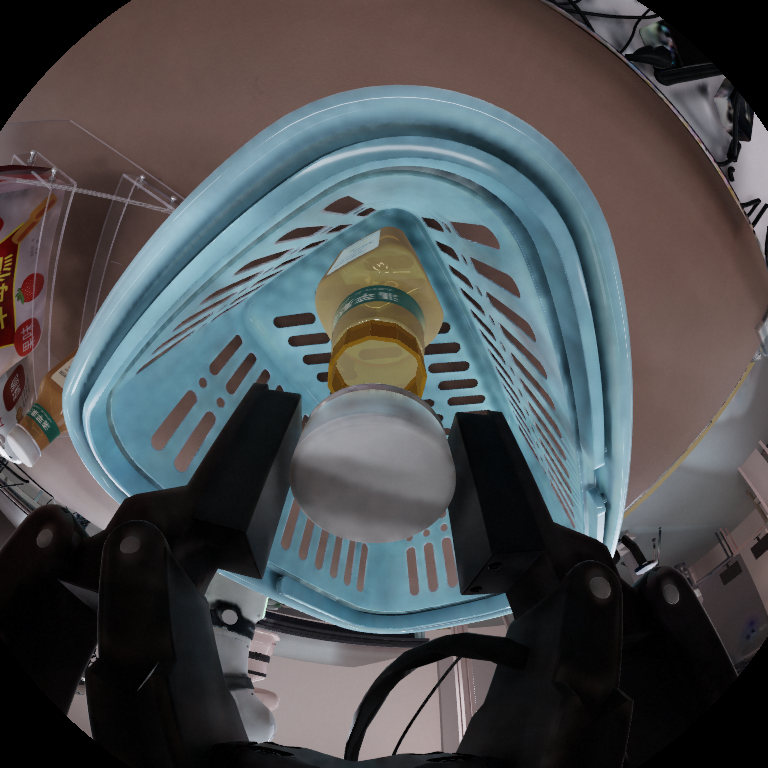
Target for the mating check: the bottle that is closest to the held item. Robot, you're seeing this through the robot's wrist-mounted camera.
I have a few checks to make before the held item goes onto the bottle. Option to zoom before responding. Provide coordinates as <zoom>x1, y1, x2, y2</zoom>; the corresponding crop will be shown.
<zoom>200, 290, 520, 610</zoom>
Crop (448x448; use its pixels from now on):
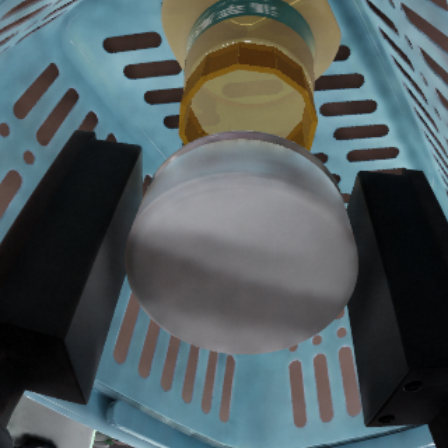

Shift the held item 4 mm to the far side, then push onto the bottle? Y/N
No. That move goes the wrong way. Swing the held item's tail end 12° to the far side, pivoting on its leading end. Shift the held item 4 mm to the near side. Then slide it straight on.

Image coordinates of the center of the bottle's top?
[247, 127]

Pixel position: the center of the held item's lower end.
[243, 224]

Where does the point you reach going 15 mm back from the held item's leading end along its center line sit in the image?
[240, 275]

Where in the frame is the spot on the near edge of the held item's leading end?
[247, 129]

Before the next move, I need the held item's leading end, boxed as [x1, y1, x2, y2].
[143, 129, 344, 299]

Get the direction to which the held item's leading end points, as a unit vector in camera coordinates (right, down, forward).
[0.00, -0.37, 0.93]

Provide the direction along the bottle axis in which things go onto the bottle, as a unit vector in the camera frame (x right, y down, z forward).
[0.00, -0.55, 0.83]

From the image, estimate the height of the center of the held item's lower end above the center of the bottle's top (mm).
27 mm

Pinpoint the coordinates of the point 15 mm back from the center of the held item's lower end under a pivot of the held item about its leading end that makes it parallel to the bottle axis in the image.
[241, 287]
